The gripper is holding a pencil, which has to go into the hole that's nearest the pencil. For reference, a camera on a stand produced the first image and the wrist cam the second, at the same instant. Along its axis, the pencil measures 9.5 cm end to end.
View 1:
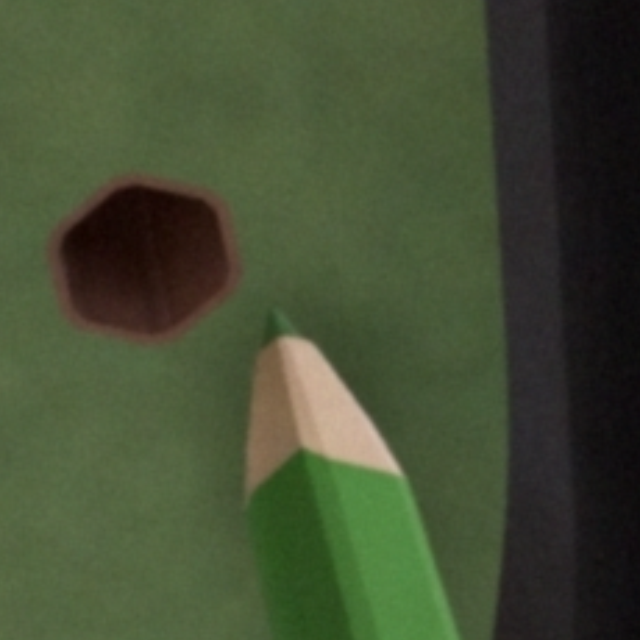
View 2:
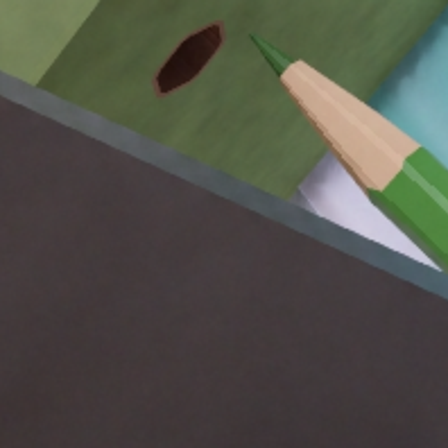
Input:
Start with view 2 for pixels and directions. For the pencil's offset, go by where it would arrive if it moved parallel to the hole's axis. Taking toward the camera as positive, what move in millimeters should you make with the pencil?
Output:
-2.0 mm

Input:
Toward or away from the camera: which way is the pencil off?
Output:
Toward the camera

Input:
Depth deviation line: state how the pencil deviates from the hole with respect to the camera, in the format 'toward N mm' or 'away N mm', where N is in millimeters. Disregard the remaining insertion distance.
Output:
toward 2.0 mm

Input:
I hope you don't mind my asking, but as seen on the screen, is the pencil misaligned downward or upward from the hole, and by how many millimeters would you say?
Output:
Upward, 6.1 mm

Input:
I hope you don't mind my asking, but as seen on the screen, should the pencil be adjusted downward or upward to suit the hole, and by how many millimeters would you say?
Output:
Downward, 6.1 mm

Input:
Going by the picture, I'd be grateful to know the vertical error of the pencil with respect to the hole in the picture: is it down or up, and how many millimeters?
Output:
Up, 6.1 mm
